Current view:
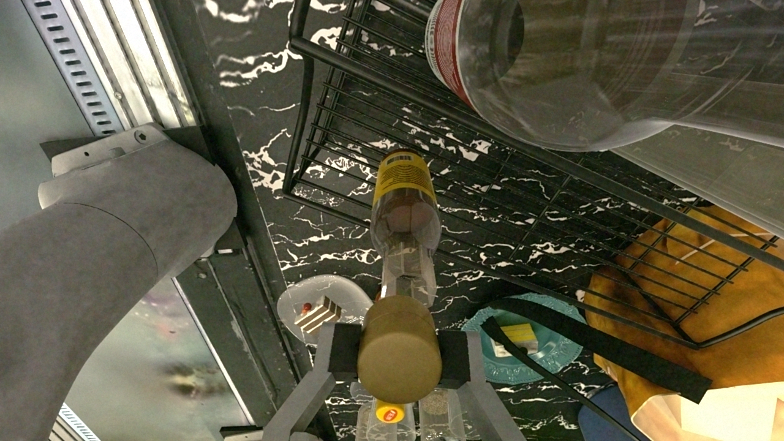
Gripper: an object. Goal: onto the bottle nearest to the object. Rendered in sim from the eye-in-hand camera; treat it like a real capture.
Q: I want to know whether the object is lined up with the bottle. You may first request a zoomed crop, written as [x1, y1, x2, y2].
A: [320, 221, 540, 441]
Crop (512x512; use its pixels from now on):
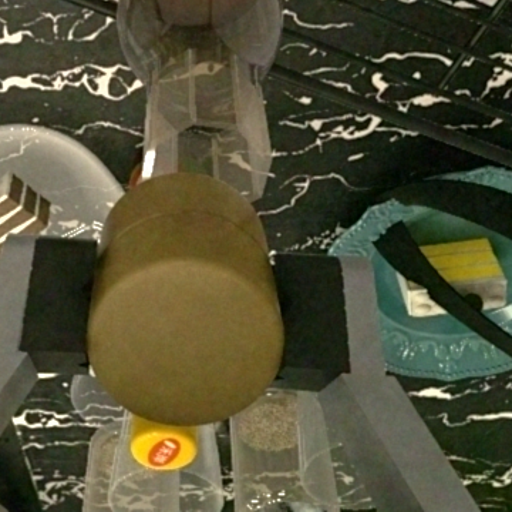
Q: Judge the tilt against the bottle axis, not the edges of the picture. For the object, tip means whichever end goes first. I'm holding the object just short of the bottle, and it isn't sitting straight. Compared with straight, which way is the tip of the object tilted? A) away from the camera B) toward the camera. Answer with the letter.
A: A
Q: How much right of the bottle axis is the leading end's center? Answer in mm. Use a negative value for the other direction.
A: -4.5
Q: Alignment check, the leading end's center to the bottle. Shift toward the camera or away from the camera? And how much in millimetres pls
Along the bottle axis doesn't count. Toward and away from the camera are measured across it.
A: Toward, 10.0 mm
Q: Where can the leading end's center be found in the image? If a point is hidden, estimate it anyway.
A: [182, 246]
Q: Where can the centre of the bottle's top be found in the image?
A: [206, 170]
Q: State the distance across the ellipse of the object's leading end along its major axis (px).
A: 165 px
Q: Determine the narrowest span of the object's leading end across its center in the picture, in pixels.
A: 146 px
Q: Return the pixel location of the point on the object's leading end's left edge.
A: [99, 247]
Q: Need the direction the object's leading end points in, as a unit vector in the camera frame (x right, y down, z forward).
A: [0.00, -0.25, 0.97]
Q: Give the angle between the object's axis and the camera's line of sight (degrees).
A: 32.5 degrees
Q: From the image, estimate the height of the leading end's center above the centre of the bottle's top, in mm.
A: 8.3 mm
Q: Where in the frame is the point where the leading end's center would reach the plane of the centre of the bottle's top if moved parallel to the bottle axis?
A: [182, 211]
